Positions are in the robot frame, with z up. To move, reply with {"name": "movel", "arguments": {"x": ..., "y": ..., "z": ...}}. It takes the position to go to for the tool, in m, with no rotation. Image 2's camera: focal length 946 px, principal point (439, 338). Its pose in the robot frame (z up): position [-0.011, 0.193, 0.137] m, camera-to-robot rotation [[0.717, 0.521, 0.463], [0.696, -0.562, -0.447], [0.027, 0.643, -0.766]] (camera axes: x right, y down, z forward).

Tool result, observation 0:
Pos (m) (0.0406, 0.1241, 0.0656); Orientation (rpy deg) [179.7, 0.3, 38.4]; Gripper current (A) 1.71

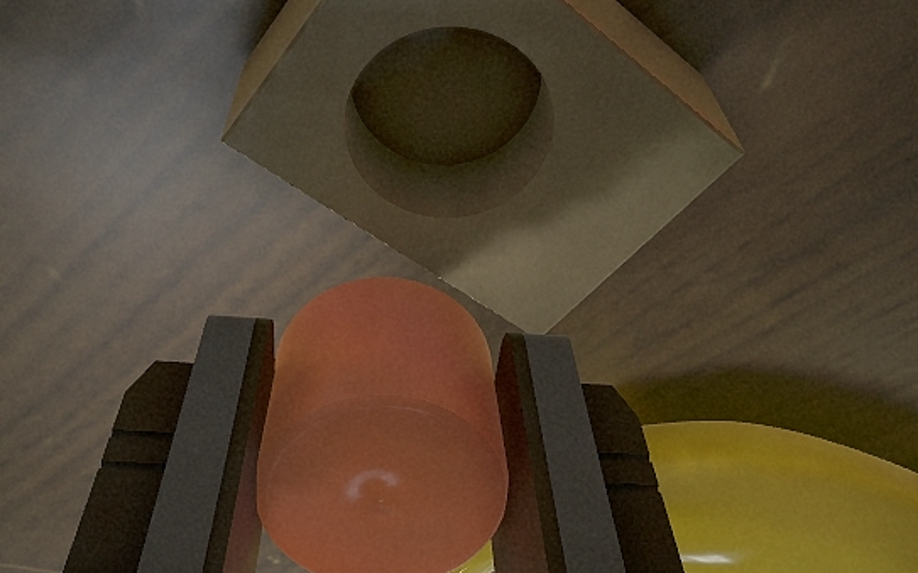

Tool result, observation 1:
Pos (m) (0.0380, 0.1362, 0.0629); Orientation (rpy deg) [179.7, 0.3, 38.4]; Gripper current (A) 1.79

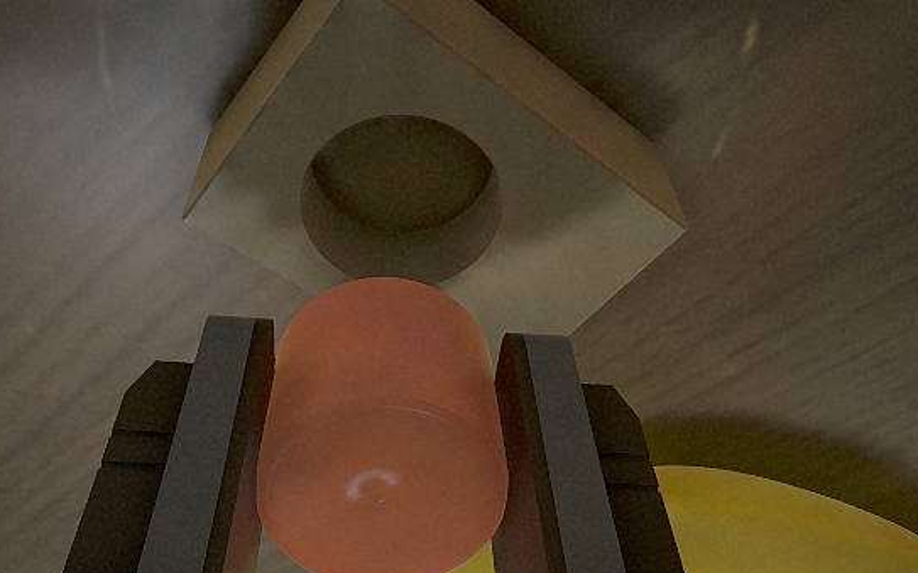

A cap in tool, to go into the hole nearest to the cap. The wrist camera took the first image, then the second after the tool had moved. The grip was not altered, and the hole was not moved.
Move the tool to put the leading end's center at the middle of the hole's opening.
{"name": "movel", "arguments": {"x": 0.0329, "y": 0.1448, "z": 0.0396}}
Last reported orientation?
[179.7, 0.3, 38.4]
